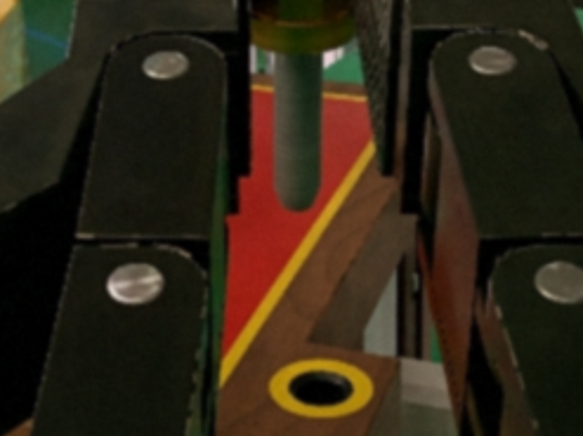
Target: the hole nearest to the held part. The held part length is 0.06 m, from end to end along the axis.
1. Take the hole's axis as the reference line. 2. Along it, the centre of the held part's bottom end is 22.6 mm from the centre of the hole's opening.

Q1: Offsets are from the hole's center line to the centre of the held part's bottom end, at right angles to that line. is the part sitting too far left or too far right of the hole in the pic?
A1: too far left
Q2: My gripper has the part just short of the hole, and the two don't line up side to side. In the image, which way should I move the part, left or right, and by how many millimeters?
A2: Right, 2.7 mm
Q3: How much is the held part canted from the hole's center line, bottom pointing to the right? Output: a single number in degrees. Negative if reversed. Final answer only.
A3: -1
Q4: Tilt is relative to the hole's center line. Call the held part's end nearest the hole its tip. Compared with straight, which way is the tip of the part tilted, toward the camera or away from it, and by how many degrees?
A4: Away from the camera, 5°
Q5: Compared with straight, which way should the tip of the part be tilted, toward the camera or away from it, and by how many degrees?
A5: Toward the camera, 5°
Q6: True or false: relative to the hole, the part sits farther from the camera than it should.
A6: True
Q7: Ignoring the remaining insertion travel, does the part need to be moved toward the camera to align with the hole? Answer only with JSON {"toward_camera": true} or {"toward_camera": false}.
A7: {"toward_camera": true}
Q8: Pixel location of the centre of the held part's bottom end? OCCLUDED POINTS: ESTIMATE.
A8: (296, 205)
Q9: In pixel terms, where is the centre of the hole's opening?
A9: (320, 387)
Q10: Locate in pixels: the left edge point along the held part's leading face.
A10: (277, 204)
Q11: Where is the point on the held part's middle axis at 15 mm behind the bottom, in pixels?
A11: (297, 98)
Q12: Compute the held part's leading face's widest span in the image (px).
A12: 40
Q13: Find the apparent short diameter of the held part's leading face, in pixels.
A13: 21
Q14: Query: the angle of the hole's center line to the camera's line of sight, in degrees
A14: 57
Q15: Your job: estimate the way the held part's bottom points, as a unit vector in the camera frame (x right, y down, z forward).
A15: [0.02, 0.92, 0.38]
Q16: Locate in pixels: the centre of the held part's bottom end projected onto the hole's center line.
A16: (319, 225)
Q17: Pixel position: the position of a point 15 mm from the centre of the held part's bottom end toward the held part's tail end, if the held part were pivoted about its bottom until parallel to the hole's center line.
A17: (295, 93)
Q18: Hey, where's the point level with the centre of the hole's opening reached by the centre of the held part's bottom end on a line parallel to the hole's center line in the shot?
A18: (299, 362)
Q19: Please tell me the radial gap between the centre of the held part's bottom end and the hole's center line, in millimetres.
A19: 6.4
